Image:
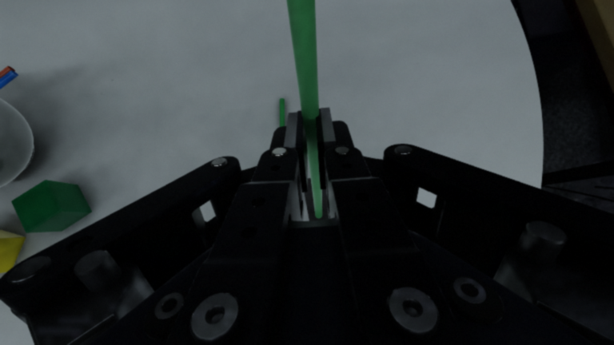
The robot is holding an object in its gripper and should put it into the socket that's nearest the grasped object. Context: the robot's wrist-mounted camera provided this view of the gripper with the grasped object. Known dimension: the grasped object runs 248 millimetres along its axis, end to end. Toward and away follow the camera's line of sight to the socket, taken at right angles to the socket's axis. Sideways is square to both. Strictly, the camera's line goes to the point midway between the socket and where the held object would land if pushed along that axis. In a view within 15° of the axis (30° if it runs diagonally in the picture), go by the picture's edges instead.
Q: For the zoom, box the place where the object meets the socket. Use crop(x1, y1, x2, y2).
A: crop(270, 170, 370, 270)
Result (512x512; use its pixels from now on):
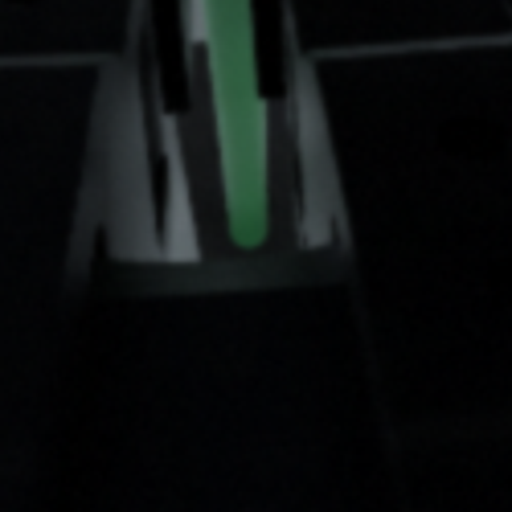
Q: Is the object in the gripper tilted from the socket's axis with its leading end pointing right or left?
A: left
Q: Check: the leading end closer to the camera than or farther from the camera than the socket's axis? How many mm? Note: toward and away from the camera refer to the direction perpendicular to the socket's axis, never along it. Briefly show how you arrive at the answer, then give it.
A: Leading end at [248, 230], socket at [247, 205]
Gap along the axis ≈ 1.5 mm
Pushed straight in, it lands at [249, 232]
Its miss has a component of 25.0 px closer to the camera
Scale that way ≈ 4.46 px/mm
Offset = 25.0 / 4.46 = 5.6 mm
Answer: closer, 5.6 mm
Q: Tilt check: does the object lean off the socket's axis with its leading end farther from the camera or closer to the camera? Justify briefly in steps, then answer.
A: If it were straight, the object would be seen about 20° from end-on
It's seen about 14° from end-on
Its rear end leans 20 - 14 = 6° closer to the camera, so its leading end points farther from the camera
Answer: farther
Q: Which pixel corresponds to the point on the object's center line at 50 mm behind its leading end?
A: [242, 158]
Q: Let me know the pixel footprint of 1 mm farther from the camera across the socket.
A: 4.4
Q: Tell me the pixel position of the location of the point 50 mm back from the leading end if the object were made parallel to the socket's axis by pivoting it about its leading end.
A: [205, 145]
